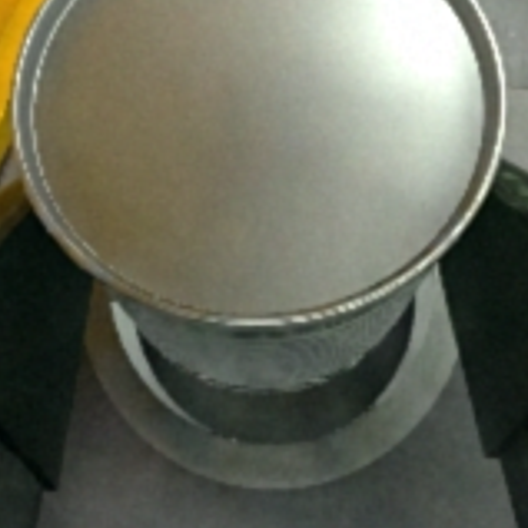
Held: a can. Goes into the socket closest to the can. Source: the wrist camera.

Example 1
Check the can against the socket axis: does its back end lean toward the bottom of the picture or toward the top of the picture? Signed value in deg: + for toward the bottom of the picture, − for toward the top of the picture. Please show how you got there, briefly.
Bottom at (264,220)
50 mm back along its center line: (259,115)
If it were straight, that would be at (255,128)
The difference has a component of 13.1 px toward the top of the picture
At about 6.01 px/mm, that's 13.1 / 6.01 = 2.2 mm
Its back end leans asin(2.2 / 50) = 3° that way, so its bottom points toward the bottom of the picture
=> -3

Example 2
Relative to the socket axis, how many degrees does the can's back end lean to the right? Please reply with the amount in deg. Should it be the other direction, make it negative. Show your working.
Bottom at (264,220)
50 mm back along its center line: (259,115)
If it were straight, that would be at (255,128)
The difference has a component of 3.5 px to the right
At about 6.5 px/mm, that's 3.5 / 6.5 = 0.5 mm
Its back end leans asin(0.5 / 50) = 1° that way, so its bottom points to the left
=> 1

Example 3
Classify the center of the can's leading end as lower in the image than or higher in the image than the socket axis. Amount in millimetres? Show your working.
Bottom at (264,220), socket at (271,257)
Gap along the axis ≈ 8.0 mm
Pushed straight in, it lands at (265,230)
Its miss has a component of 27.1 px toward the top of the picture
Scale that way ≈ 4.58 px/mm
Offset = 27.1 / 4.58 = 5.9 mm
=> higher, 5.9 mm

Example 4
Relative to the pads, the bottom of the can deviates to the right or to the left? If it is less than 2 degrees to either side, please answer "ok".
ok

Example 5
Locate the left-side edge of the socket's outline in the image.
(110,258)

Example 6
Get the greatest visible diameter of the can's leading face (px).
312 px

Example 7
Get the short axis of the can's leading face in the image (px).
307 px

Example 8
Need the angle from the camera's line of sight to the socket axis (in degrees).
13 degrees

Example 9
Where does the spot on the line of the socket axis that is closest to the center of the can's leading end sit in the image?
(270,248)

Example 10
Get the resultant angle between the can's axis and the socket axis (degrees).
3 degrees
